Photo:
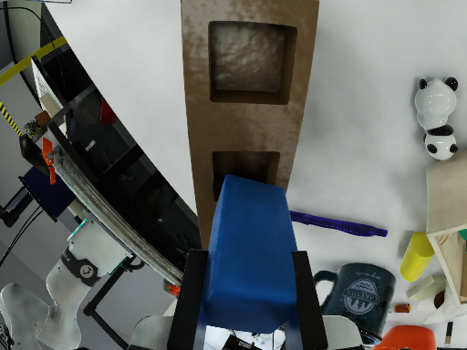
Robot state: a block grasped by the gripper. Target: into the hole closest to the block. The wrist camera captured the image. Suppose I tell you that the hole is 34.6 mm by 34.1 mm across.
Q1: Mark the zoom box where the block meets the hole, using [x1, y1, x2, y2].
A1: [110, 50, 380, 320]
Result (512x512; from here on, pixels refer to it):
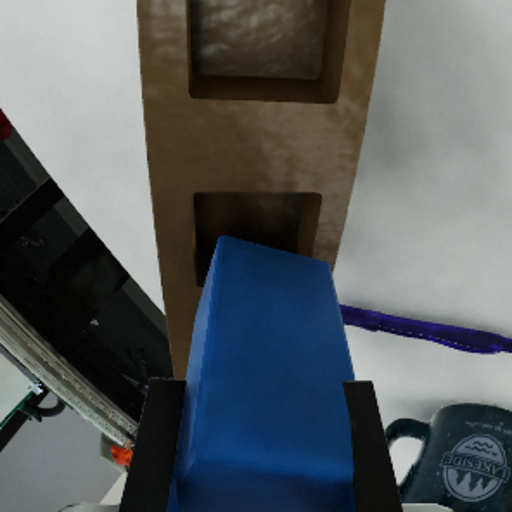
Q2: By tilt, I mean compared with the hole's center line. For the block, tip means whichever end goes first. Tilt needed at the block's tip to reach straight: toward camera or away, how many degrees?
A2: Toward, 8°
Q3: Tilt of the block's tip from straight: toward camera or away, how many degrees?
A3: Away, 8°
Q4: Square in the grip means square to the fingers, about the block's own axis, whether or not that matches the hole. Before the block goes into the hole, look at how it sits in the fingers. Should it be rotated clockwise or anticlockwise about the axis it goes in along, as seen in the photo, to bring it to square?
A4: It should be rotated anticlockwise.
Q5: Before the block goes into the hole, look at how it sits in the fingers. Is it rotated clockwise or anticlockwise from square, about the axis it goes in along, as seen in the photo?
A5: It's rotated clockwise from square.
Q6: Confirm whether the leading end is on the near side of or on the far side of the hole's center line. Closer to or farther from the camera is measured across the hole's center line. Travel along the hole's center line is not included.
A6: Far side
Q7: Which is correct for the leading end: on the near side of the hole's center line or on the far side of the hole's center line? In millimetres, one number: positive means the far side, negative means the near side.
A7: +7
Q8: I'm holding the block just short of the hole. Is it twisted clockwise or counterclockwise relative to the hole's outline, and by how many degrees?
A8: Clockwise, 14 degrees.
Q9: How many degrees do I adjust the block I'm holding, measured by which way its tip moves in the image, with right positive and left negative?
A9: -4°
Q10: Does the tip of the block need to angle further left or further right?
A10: Further left
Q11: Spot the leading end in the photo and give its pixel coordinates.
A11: (259, 293)
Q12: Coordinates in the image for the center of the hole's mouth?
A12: (254, 244)
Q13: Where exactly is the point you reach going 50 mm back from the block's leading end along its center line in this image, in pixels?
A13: (261, 460)
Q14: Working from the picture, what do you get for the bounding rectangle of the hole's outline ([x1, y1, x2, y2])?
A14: [190, 191, 323, 288]
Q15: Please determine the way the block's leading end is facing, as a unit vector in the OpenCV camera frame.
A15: [0.04, -0.52, 0.85]
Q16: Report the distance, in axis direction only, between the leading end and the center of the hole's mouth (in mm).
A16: 12 mm
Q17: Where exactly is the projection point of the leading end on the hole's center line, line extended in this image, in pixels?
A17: (258, 273)
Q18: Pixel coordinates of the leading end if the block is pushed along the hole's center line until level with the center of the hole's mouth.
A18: (255, 263)
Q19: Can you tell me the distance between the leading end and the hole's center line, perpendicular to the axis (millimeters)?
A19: 8 mm
